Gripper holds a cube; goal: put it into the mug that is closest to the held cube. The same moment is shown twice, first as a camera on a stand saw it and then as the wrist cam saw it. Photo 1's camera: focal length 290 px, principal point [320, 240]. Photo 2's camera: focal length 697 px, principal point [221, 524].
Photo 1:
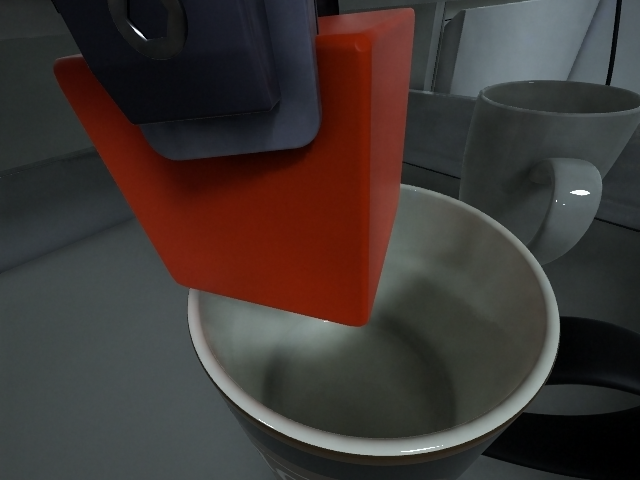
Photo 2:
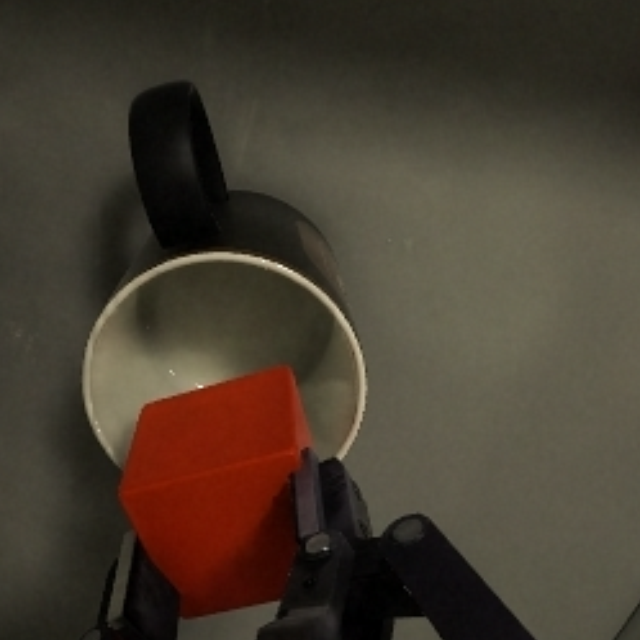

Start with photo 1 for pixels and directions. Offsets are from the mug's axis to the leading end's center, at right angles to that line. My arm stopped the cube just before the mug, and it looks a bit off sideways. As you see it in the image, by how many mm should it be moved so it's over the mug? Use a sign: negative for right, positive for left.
-17 mm

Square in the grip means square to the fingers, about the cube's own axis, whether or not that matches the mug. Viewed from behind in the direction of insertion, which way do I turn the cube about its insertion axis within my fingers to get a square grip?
Anticlockwise

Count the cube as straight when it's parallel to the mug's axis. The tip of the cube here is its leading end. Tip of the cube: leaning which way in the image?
Right

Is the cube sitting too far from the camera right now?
Yes

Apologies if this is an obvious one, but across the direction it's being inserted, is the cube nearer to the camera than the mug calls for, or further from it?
further
